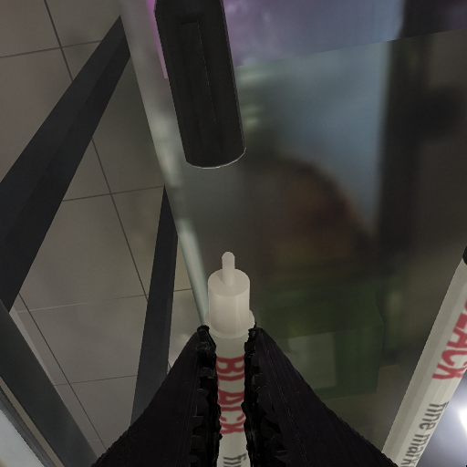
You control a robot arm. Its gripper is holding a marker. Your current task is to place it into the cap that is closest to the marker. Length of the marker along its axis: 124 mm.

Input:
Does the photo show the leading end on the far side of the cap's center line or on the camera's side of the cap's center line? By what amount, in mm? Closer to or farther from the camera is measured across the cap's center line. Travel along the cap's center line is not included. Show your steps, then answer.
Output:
Leading end at (228, 253), cap at (215, 154)
Gap along the axis ≈ 13.8 mm
Pushed straight in, it lands at (214, 183)
Its miss has a component of 28.3 px towards the camera
Scale that way ≈ 2.99 px/mm
Offset = 28.3 / 2.99 = 9.5 mm
Answer: camera's side, 9.5 mm
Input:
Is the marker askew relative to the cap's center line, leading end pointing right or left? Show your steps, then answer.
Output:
Leading end at (228, 253)
50 mm back along its center line: (231, 420)
If it were straight, that would be at (260, 418)
The difference has a component of 28.9 px left
At about 4.31 px/mm, that's 28.9 / 4.31 = 6.7 mm
Its back end leans asin(6.7 / 50) = 8° that way, so its leading end points right
Answer: right
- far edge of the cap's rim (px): (213, 143)
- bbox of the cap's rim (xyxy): [189, 142, 241, 167]
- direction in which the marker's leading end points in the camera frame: [-0.01, -0.80, -0.60]
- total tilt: 8 degrees
